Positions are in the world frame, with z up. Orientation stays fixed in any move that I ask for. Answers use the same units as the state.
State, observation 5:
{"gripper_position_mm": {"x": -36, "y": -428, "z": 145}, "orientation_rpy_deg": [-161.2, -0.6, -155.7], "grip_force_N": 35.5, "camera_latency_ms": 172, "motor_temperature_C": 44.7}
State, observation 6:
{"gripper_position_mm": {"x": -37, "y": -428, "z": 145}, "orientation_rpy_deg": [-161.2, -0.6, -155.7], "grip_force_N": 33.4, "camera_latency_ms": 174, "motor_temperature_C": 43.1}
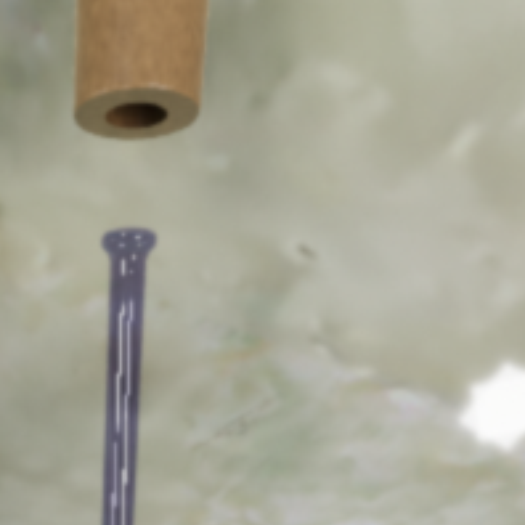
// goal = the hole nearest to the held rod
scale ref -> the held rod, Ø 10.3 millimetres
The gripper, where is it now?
{"x": -37, "y": -428, "z": 145}
